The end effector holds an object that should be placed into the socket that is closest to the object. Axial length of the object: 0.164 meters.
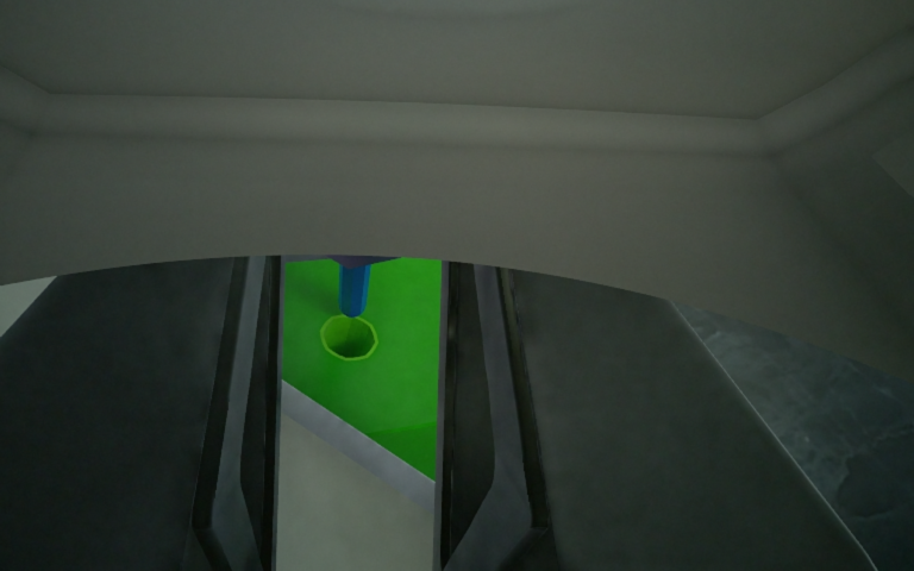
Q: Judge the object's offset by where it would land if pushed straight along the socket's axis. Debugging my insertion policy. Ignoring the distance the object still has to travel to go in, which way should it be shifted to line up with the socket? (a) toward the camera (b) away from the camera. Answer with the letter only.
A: a
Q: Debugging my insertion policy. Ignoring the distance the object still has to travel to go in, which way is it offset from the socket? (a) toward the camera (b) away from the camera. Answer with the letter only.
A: b
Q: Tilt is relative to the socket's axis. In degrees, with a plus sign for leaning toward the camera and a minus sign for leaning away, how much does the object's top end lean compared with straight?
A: +23°
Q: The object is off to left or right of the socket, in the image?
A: Left
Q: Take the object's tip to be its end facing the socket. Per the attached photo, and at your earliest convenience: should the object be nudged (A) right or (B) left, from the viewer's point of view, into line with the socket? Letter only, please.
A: A
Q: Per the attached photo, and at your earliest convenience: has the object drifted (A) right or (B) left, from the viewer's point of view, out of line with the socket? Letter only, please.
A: B
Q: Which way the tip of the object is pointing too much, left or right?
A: It points too much to the right.
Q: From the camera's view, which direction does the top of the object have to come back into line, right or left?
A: Right
